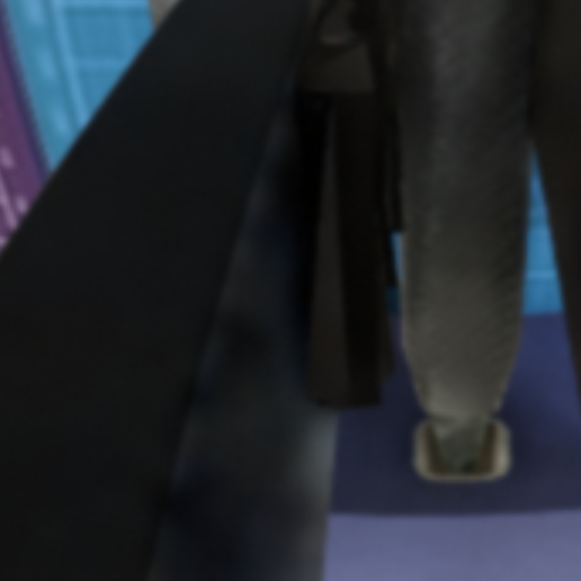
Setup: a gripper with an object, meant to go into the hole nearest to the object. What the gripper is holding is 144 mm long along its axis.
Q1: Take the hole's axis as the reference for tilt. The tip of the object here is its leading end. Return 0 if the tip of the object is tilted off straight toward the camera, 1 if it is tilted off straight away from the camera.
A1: 0
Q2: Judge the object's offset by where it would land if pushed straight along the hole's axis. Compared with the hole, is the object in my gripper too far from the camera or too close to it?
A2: It's too close to the camera.
